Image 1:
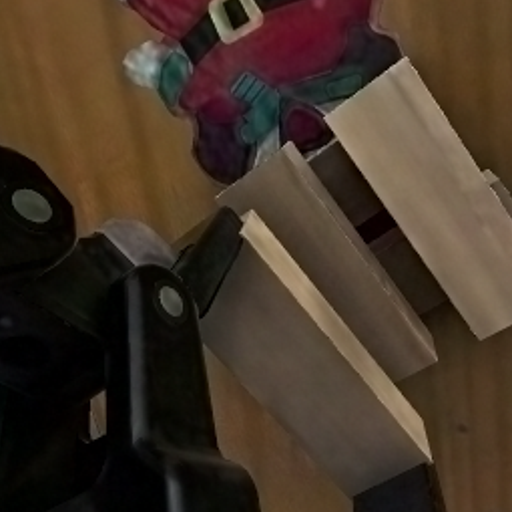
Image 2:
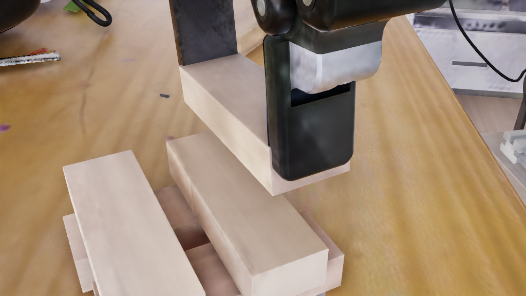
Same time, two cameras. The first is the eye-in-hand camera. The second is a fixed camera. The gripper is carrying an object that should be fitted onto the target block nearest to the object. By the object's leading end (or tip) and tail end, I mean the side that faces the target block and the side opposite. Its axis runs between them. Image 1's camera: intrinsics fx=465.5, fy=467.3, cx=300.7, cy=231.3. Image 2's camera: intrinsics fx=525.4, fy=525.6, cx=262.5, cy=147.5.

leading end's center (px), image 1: (306, 345)
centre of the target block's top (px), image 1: (327, 282)
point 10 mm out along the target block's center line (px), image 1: (324, 297)
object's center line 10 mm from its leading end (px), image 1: (304, 370)
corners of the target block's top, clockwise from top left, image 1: (211, 198), (282, 145), (439, 361), (366, 399)
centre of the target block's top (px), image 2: (236, 187)
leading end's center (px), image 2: (254, 131)
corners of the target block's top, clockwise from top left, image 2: (164, 141), (226, 125), (330, 248), (251, 278)
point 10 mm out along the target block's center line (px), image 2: (235, 162)
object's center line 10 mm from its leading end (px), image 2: (252, 103)
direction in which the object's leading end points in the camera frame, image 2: [0.07, 0.87, 0.48]
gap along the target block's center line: 15.4 mm
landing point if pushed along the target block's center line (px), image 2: (255, 169)
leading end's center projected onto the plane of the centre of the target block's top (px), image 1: (313, 317)
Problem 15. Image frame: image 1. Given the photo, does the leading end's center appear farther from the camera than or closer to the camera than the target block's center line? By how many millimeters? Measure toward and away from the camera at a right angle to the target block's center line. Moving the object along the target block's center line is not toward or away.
12.0 mm farther
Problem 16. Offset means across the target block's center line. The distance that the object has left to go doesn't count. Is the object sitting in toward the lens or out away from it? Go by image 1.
out
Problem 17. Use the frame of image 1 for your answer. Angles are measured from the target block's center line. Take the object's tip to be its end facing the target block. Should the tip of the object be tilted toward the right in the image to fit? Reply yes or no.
yes
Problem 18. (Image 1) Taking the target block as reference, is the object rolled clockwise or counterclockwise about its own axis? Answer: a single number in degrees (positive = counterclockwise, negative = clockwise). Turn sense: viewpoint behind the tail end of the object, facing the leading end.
0
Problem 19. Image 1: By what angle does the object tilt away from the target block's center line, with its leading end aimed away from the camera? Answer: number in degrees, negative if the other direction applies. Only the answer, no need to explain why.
-3
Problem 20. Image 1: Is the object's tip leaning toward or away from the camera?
It's leaning toward the camera.
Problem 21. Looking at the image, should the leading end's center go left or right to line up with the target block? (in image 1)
right
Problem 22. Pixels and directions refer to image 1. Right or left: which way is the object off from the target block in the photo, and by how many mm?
Left, 1.7 mm
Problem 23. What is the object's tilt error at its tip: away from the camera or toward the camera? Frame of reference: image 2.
The tip is off by 5° toward the camera.
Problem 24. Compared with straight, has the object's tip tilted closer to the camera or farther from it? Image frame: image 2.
Closer to the camera.
